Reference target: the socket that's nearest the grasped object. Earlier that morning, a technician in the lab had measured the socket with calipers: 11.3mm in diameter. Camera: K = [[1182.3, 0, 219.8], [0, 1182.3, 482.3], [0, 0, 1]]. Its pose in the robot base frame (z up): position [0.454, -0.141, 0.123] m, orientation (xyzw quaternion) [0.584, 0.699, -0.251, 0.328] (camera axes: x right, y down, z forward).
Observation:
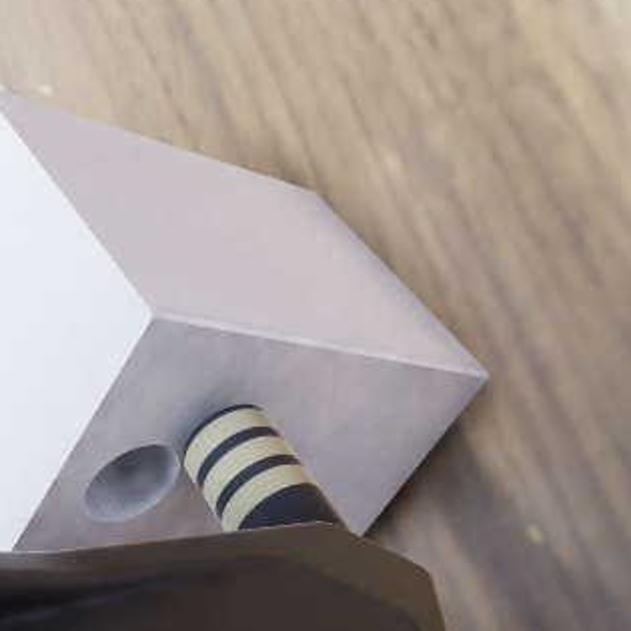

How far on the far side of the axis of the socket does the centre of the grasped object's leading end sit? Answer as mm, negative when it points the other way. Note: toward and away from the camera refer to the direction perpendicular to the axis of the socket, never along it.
-0.4
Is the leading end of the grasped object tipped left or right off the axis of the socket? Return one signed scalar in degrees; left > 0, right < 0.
-2
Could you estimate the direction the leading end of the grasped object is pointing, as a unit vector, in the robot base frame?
[-0.55, -0.83, -0.02]
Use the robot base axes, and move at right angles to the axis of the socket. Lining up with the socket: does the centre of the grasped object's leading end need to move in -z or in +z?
+z
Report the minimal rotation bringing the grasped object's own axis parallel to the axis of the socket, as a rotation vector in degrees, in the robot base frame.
[-1, 1, 1]
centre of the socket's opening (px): (132, 484)
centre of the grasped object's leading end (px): (219, 431)
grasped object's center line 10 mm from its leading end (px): (265, 499)
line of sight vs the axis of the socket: 56°
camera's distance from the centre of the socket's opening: 12.5 cm
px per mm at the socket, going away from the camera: 5.4
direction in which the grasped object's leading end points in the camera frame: [-0.47, -0.70, 0.54]
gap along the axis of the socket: 1.1 mm
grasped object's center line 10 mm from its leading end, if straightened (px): (268, 498)
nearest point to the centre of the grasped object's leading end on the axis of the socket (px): (137, 491)
